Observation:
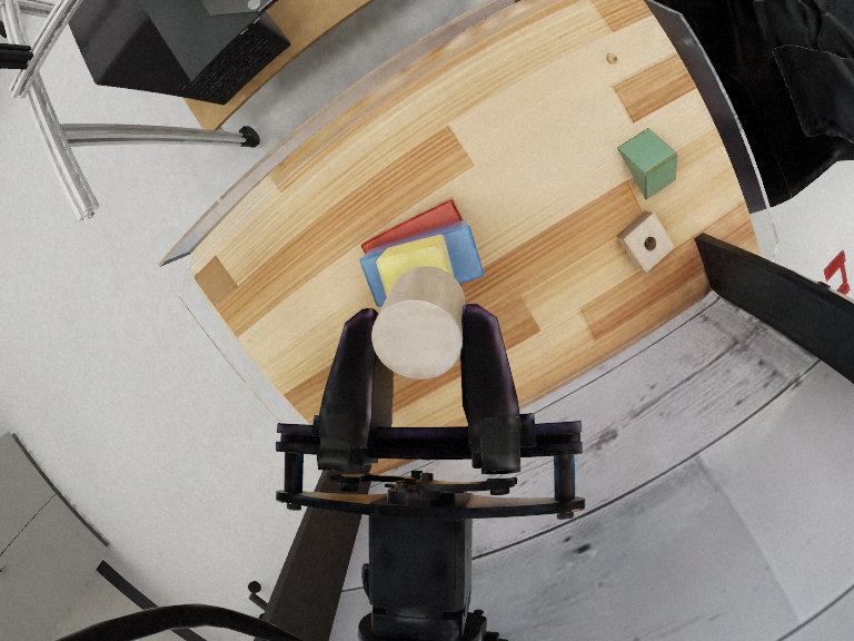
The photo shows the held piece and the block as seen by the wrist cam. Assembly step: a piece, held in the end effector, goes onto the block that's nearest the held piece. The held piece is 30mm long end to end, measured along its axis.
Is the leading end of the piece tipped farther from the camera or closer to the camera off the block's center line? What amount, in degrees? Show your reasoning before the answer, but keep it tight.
Leading end at [427, 301]
20 mm back along its center line: [420, 327]
If it were straight, that would be at [422, 320]
The difference has a component of 6.8 px farther from the camera
At about 2.85 px/mm, that's 6.8 / 2.85 = 2.4 mm
Its rear end leans asin(2.4 / 20) = 7° that way, so its leading end points closer to the camera
Answer: 7 degrees closer
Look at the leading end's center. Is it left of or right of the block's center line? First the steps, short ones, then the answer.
Leading end at [427, 301], block at [416, 282]
Gap along the axis ≈ 28.4 mm
Pushed straight on, it lands at [432, 281]
Its miss has a component of 14.9 px right
Scale that way ≈ 2.27 px/mm
Offset = 14.9 / 2.27 = 6.6 mm
Answer: Right
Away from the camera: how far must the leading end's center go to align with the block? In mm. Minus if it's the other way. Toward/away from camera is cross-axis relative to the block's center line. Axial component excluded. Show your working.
Leading end at [427, 301], block at [416, 282]
Gap along the axis ≈ 28.4 mm
Pushed straight on, it lands at [432, 281]
Its miss has a component of 6.4 px closer to the camera
Scale that way ≈ 2.18 px/mm
Offset = 6.4 / 2.18 = 2.9 mm
Answer: 2.9
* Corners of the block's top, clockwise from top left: [374, 260], [440, 243], [456, 305], [392, 319]
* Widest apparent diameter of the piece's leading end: 76 px
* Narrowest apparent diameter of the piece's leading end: 68 px
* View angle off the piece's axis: 26 degrees
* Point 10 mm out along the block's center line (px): [413, 289]
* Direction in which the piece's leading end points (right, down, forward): [0.12, -0.46, 0.88]
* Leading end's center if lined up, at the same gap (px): [408, 303]
